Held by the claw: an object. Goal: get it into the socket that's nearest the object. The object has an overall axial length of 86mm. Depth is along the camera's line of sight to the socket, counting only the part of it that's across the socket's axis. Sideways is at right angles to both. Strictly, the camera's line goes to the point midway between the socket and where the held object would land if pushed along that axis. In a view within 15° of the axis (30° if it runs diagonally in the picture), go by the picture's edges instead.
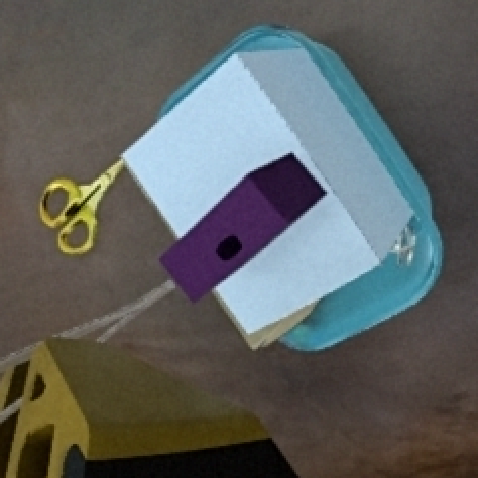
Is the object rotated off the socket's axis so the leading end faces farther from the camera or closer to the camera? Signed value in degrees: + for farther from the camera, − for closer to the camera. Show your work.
Leading end at (170, 285)
50 mm back along its center line: (22, 376)
If it were straight, that would be at (24, 374)
The difference has a component of 3.1 px farther from the camera
At about 2.92 px/mm, that's 3.1 / 2.92 = 1.1 mm
Its rear end leans asin(1.1 / 50) = 1° that way, so its leading end points closer to the camera
Answer: -1
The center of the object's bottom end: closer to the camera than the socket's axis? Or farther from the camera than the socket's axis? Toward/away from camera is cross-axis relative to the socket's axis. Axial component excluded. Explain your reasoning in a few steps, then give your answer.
Leading end at (170, 285), socket at (228, 248)
Gap along the axis ≈ 37.3 mm
Pushed straight in, it lands at (237, 241)
Its miss has a component of 10.7 px closer to the camera
Scale that way ≈ 2.82 px/mm
Offset = 10.7 / 2.82 = 3.8 mm
Answer: Closer
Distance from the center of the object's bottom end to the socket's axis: 3.8 mm
